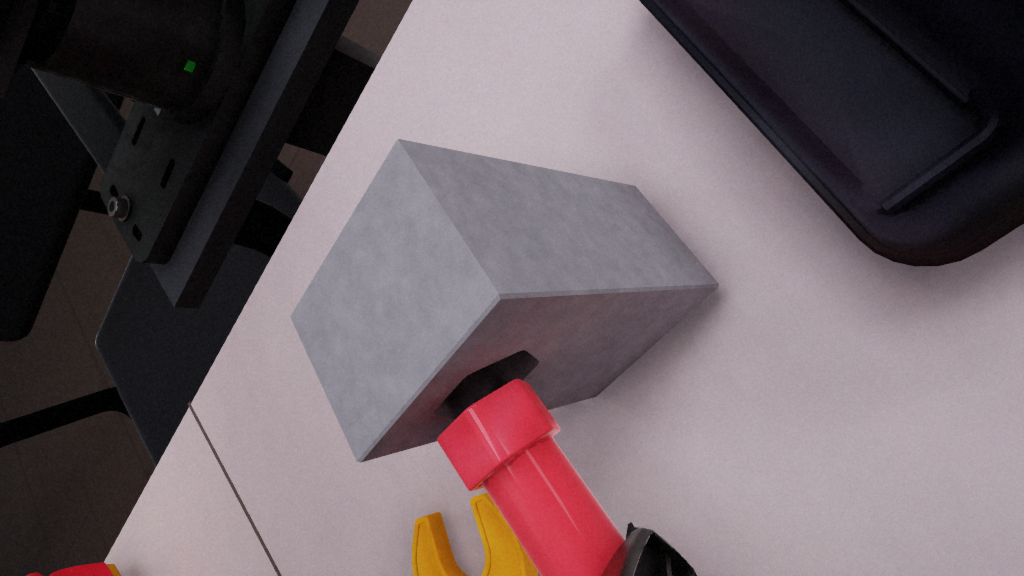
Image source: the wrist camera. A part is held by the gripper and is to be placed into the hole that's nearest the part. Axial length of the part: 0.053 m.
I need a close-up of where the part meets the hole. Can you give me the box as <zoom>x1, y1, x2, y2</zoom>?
<zoom>330, 226, 680, 576</zoom>
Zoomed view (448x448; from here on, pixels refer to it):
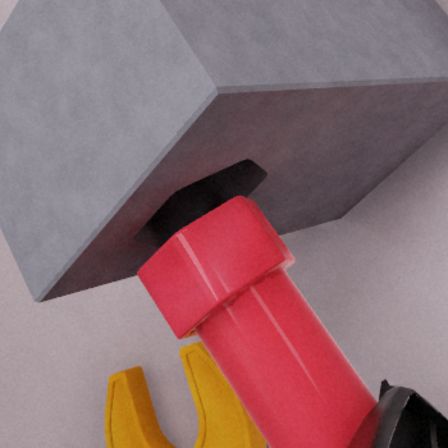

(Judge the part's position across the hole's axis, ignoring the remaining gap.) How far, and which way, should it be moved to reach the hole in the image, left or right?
3 mm right

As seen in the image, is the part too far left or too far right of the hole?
Too far left
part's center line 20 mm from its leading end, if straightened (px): (268, 359)
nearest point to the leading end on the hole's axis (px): (214, 224)
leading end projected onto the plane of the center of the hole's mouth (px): (185, 216)
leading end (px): (196, 235)

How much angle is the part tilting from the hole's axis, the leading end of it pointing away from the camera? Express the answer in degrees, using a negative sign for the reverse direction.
-6

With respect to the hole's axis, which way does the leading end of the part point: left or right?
left

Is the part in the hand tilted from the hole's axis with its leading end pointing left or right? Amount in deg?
4 degrees left

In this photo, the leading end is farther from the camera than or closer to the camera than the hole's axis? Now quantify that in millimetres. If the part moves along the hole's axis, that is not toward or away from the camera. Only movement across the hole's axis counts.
0 mm
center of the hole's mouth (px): (203, 205)
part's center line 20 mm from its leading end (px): (276, 354)
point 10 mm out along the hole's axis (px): (237, 263)
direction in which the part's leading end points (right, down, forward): [-0.57, -0.76, 0.32]
